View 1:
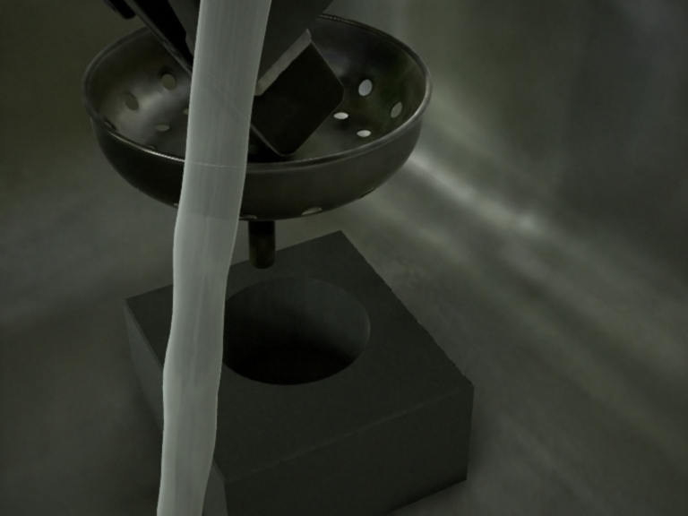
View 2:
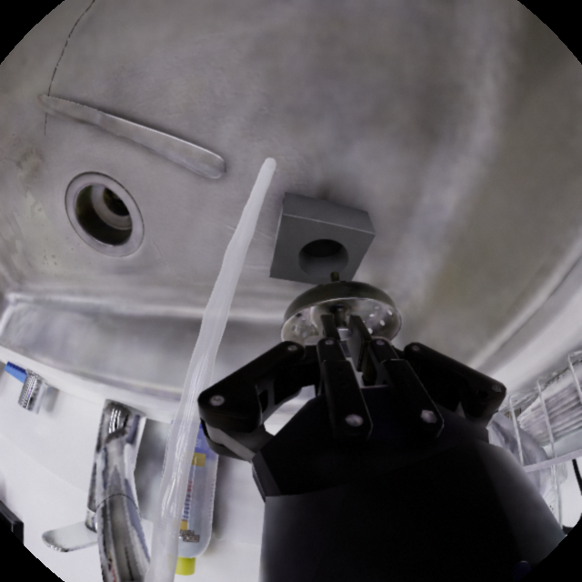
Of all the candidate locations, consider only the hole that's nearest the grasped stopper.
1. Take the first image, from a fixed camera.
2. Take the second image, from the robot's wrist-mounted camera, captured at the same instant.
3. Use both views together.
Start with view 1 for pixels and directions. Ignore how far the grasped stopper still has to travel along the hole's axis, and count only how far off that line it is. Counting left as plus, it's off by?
5.9 mm
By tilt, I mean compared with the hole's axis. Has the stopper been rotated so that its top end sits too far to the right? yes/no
yes
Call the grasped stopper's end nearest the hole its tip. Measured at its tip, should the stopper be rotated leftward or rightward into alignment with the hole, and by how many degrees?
Rightward, 2°
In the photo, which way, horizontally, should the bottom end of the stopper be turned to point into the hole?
Right
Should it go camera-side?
Yes.
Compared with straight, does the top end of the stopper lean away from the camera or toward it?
away
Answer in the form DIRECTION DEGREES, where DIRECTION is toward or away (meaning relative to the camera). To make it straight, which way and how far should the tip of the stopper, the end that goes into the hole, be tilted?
away 3
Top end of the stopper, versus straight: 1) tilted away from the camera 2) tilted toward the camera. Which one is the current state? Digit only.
1
